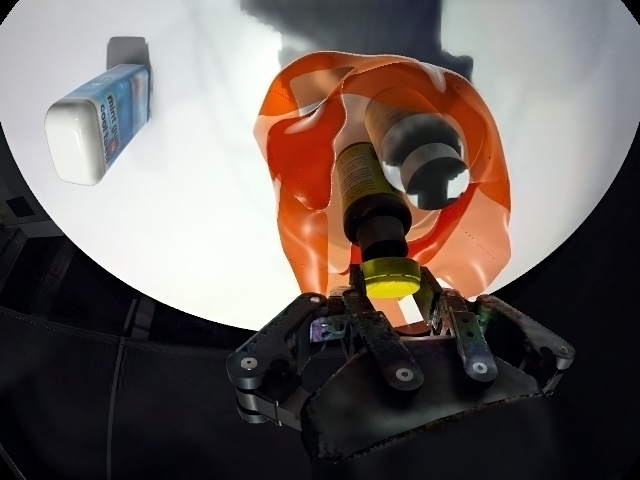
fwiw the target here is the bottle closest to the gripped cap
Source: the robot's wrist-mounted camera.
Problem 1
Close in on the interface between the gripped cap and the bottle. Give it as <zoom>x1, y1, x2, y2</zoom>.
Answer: <zoom>350, 220, 450, 320</zoom>
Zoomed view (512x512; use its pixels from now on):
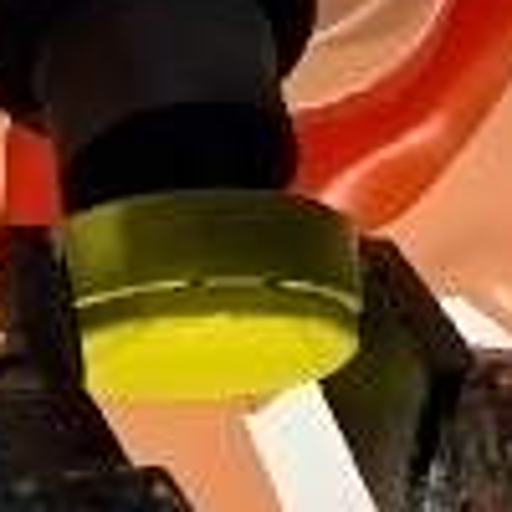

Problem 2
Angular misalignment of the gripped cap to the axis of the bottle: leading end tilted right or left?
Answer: right

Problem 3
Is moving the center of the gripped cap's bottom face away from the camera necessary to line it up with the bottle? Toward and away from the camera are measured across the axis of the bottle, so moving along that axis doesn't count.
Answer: no

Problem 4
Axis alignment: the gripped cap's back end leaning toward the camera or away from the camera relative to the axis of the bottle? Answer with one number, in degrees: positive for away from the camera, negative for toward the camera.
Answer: 13

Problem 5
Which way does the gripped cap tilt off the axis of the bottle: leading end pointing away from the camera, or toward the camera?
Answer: toward

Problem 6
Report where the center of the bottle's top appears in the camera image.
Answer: (181, 179)

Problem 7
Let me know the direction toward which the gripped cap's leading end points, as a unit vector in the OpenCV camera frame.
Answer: [0.05, -0.90, 0.43]

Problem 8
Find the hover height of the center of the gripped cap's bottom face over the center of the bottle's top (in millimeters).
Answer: 8.9 mm

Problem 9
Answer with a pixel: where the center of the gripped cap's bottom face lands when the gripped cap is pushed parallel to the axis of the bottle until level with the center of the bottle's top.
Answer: (185, 190)
